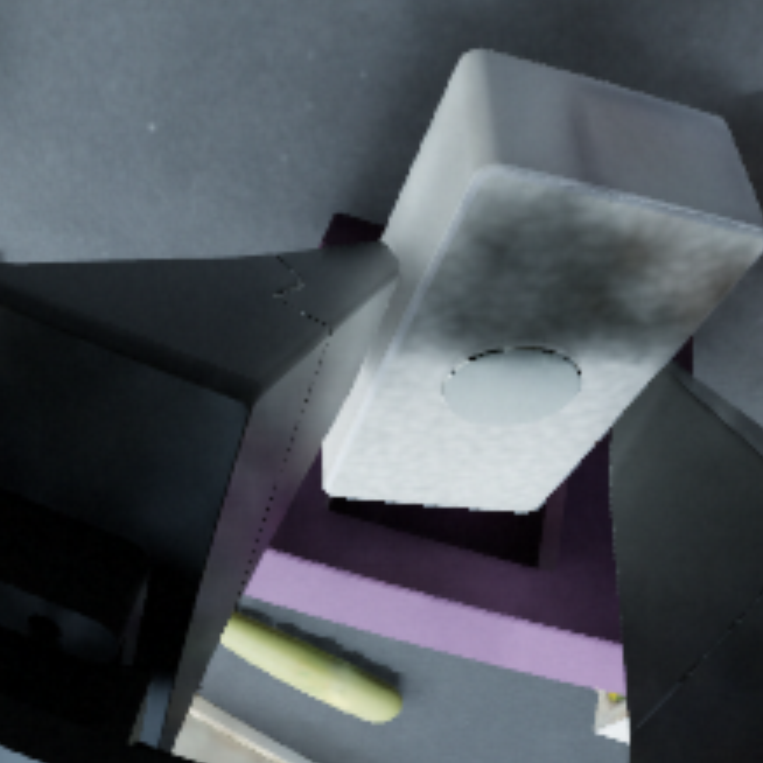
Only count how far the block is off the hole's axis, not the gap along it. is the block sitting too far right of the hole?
no

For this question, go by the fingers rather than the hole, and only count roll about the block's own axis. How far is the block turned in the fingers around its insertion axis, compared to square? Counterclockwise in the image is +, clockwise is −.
17°

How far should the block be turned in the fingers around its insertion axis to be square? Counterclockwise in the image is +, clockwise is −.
-17°

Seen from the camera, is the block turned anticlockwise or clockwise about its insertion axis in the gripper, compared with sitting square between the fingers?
Anticlockwise

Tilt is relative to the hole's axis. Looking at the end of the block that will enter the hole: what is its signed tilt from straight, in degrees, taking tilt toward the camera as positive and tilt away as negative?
-4°

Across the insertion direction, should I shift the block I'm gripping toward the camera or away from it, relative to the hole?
I should shift it away from the camera.

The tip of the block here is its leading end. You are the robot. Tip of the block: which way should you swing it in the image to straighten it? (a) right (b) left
a

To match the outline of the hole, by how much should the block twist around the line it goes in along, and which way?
Clockwise, 17°.
